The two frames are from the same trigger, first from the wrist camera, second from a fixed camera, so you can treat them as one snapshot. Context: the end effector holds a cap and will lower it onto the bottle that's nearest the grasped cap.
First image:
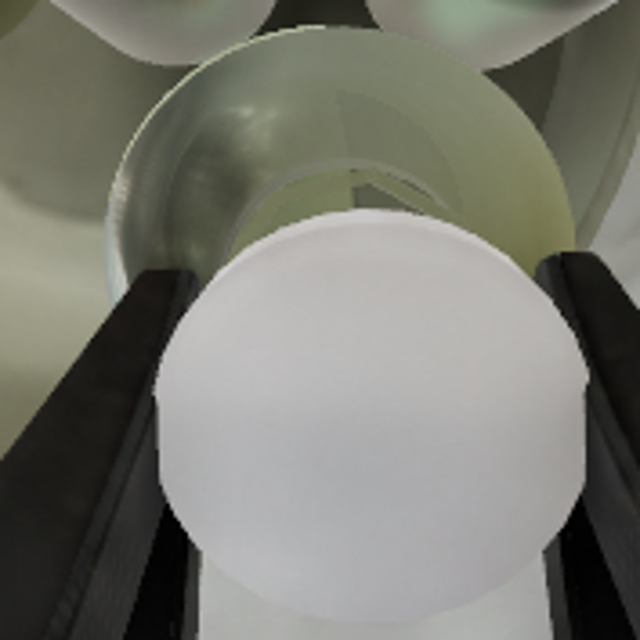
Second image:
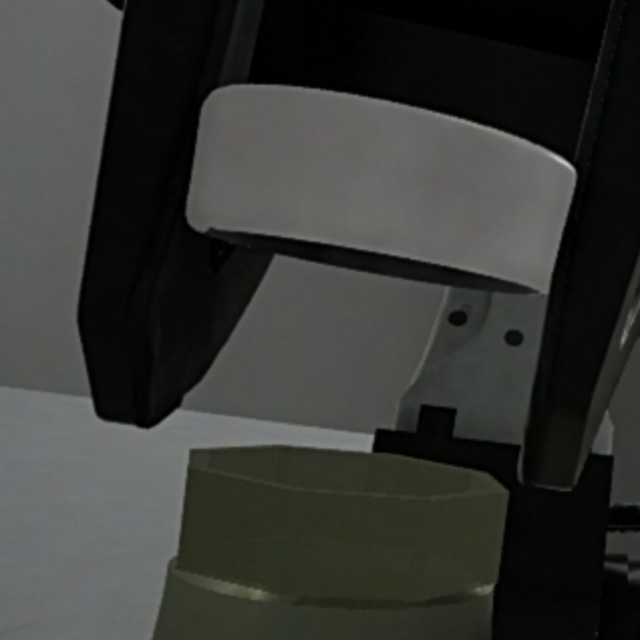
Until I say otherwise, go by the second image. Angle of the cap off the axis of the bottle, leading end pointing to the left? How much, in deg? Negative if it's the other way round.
2
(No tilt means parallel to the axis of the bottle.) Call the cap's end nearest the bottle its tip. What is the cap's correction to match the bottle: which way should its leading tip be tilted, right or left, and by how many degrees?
Right, 2 degrees
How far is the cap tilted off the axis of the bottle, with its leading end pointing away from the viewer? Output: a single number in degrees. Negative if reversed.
-4
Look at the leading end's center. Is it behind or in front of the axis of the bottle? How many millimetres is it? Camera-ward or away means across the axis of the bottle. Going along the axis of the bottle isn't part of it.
behind, 6.2 mm
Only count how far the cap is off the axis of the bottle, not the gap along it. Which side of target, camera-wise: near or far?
Far.
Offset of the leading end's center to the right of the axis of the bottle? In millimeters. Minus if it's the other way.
0.3
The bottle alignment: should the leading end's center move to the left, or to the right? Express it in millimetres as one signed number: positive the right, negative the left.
-0.3
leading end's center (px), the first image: [371, 397]
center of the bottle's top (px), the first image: [354, 300]
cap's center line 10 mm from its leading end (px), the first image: [374, 432]
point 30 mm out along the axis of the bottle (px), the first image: [371, 347]
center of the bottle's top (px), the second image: [350, 470]
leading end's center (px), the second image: [379, 265]
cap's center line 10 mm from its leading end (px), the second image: [398, 152]
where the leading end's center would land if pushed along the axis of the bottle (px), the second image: [355, 459]
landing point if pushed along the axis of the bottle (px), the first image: [361, 363]
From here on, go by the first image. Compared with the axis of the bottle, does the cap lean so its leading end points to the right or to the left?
right
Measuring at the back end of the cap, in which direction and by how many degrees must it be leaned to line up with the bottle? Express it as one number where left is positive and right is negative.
-2°
